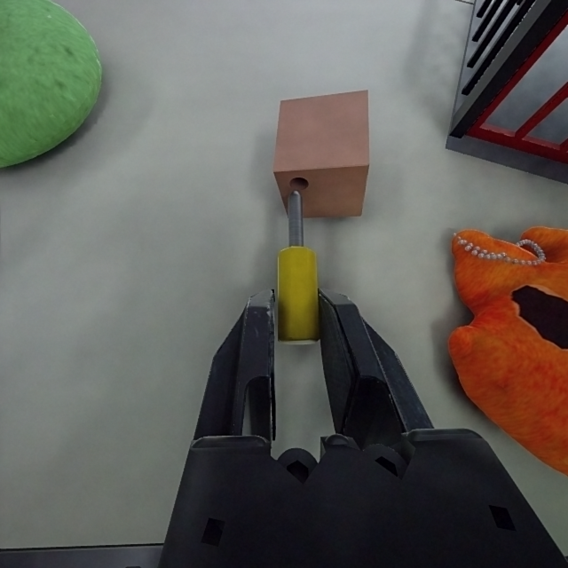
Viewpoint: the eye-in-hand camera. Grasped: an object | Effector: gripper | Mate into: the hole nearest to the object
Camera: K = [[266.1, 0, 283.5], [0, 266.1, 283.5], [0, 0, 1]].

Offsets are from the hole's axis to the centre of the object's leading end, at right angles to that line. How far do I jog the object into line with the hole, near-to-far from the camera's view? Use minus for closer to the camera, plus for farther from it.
-3 mm

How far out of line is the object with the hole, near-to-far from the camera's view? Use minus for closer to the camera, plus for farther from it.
+3 mm

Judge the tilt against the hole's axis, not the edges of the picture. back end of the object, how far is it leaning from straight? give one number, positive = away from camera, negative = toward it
-2°

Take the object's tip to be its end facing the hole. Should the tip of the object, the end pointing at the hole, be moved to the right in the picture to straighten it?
Yes

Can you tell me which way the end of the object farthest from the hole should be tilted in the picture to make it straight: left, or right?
Left
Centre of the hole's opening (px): (299, 183)
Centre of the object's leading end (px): (295, 193)
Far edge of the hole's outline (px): (298, 190)
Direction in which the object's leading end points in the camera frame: [0.00, -0.95, 0.32]
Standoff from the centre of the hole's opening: 2 mm
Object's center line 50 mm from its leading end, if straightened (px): (286, 309)
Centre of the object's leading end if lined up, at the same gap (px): (298, 188)
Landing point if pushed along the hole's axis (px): (295, 188)
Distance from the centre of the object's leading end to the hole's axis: 3 mm
